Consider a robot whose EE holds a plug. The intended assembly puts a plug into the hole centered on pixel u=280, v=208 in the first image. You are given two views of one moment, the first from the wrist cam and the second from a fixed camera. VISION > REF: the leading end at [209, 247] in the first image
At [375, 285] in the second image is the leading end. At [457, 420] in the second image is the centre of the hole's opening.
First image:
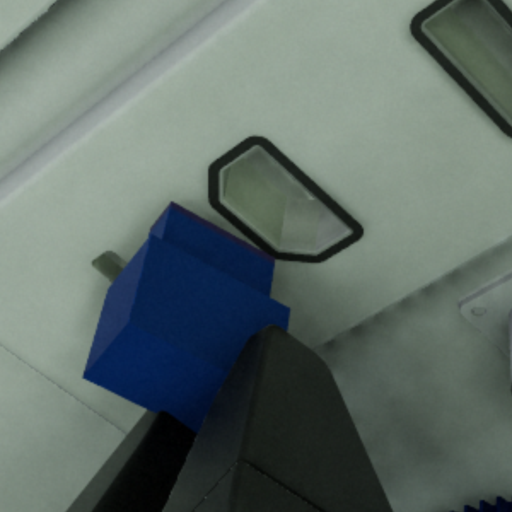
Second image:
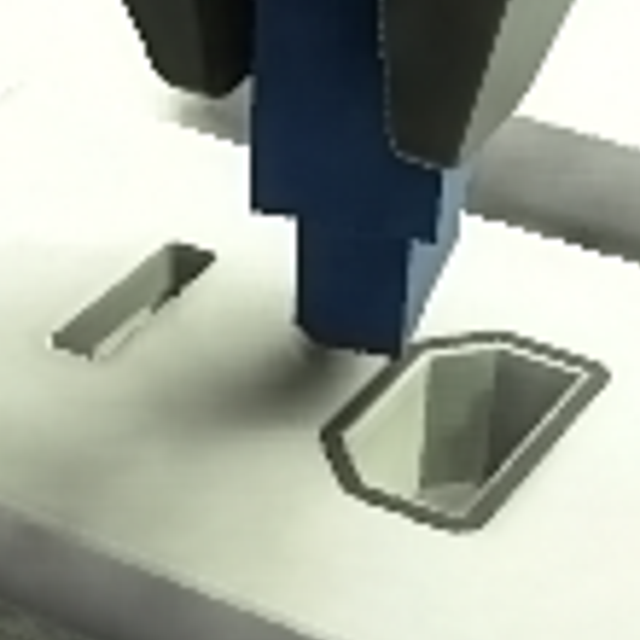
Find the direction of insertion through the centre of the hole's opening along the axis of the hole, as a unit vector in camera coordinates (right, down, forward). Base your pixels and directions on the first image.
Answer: [0.09, -0.70, 0.71]
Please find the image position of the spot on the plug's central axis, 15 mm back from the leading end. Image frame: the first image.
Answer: [193, 324]
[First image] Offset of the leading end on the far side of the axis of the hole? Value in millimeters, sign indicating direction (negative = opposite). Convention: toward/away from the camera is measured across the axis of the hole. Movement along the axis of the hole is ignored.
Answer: 5
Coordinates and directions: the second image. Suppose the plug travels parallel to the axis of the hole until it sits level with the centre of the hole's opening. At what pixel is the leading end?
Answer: [371, 353]
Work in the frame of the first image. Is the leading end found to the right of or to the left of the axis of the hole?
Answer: left
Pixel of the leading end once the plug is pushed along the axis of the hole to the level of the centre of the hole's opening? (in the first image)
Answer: [215, 221]
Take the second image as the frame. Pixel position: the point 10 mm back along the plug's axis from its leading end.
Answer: [384, 152]
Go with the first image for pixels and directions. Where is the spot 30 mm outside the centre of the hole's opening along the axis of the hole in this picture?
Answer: [255, 367]
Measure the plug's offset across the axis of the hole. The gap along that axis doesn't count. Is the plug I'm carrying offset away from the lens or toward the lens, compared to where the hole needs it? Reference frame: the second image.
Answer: It's offset away from the lens.
